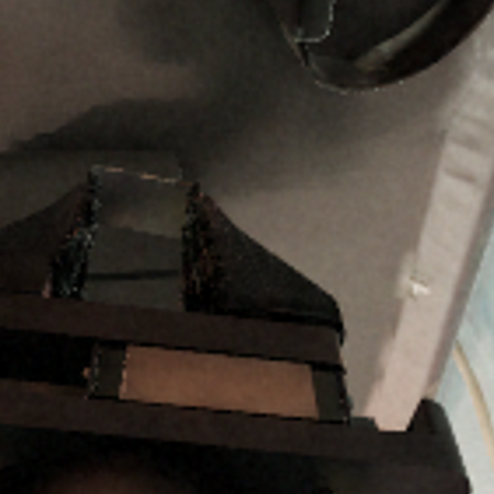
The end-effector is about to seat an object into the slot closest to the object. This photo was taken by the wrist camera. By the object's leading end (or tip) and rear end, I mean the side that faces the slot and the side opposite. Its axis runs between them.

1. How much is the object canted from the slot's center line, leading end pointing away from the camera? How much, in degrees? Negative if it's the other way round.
0
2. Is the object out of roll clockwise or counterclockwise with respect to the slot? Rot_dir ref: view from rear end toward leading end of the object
Clockwise
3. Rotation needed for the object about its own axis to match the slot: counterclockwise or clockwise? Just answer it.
Counterclockwise
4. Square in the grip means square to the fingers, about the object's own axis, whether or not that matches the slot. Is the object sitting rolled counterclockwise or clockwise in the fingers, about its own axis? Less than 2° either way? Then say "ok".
Clockwise
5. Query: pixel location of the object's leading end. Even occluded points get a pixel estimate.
[138, 230]
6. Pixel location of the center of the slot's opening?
[133, 275]
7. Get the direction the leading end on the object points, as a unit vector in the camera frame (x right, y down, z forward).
[-0.11, 0.78, 0.62]
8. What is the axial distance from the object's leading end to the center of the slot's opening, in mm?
19 mm
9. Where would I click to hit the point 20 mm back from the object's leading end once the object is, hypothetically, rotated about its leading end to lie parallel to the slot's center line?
[145, 174]
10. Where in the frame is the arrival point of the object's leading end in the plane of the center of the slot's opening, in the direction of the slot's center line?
[132, 276]
